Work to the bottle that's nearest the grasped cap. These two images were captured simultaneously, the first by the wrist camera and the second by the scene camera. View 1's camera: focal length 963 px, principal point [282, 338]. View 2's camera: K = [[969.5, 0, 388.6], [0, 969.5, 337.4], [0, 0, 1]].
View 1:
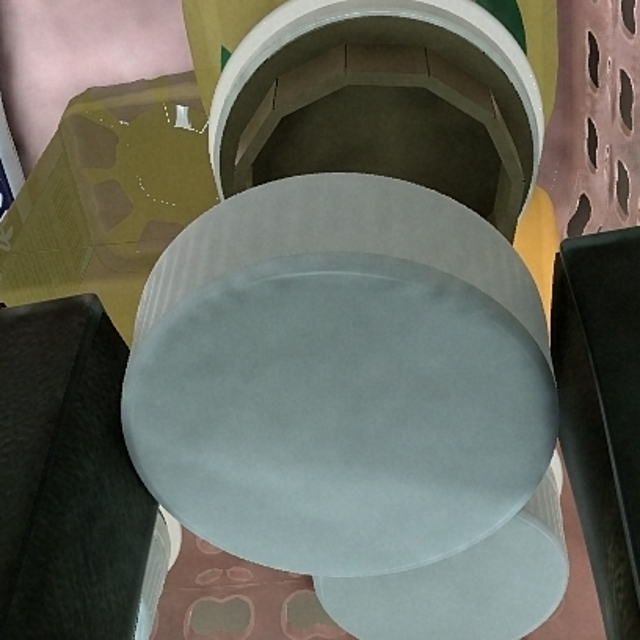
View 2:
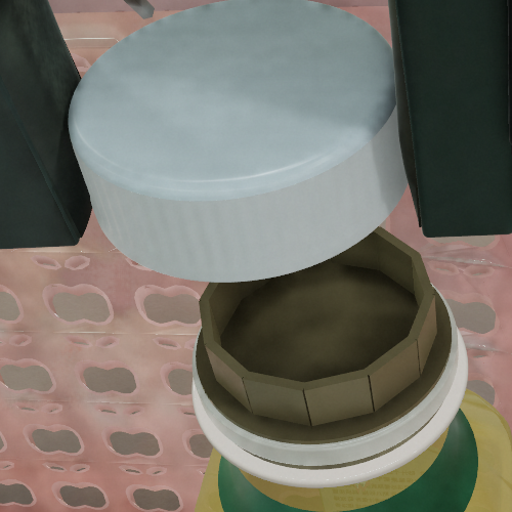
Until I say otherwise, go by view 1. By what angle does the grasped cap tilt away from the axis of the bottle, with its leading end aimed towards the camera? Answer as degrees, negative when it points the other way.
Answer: 1
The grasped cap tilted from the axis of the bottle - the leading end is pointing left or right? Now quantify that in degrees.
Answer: 0°
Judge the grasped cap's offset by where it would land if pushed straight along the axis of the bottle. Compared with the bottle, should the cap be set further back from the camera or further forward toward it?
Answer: Further forward
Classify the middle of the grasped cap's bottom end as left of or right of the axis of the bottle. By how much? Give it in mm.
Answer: Left, 3.9 mm
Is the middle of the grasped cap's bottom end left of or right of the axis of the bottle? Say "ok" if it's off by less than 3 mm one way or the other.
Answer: Left
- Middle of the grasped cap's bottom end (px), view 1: [338, 350]
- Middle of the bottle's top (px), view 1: [376, 209]
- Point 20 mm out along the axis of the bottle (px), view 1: [379, 312]
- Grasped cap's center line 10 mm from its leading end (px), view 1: [337, 422]
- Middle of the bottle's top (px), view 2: [315, 296]
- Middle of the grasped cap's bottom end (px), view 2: [253, 170]
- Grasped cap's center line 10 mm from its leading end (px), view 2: [237, 101]
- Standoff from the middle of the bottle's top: 23.3 mm
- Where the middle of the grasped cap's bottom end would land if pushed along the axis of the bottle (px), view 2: [284, 304]
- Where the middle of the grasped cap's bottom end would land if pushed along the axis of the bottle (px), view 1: [341, 226]
